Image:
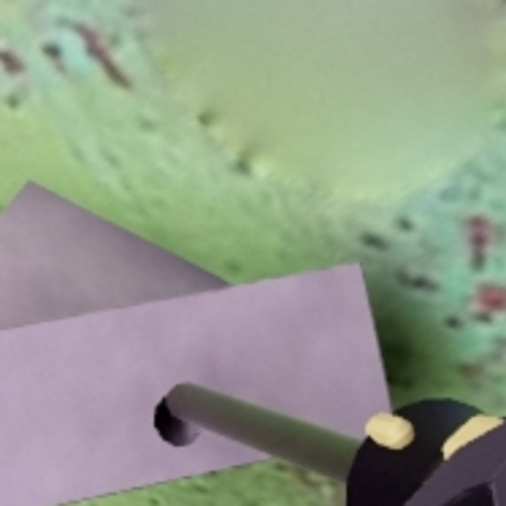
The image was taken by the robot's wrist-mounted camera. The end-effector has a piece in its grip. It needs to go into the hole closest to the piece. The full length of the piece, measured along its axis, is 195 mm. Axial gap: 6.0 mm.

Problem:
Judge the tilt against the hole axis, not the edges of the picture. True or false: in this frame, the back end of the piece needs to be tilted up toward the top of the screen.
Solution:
True

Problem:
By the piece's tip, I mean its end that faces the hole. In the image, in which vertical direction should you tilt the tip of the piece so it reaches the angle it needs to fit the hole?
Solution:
Down

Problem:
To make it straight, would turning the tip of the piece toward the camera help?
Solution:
Yes

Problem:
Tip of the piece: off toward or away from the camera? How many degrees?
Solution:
Away, 9°

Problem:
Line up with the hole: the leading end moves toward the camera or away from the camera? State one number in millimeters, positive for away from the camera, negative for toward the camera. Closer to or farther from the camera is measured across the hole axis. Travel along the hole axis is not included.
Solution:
3.5

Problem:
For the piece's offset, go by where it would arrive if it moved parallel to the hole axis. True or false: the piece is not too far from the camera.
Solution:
True

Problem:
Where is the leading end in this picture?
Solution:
[166, 394]

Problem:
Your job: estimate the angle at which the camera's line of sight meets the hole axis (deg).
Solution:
24 deg

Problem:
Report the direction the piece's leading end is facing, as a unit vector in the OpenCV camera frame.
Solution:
[-0.24, -0.21, 0.95]

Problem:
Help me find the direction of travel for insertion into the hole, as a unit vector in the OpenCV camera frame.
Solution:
[-0.33, 0.03, 0.94]

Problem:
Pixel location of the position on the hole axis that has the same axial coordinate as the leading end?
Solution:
[193, 415]

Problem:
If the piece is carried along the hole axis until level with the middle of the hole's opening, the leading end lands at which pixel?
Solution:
[151, 398]
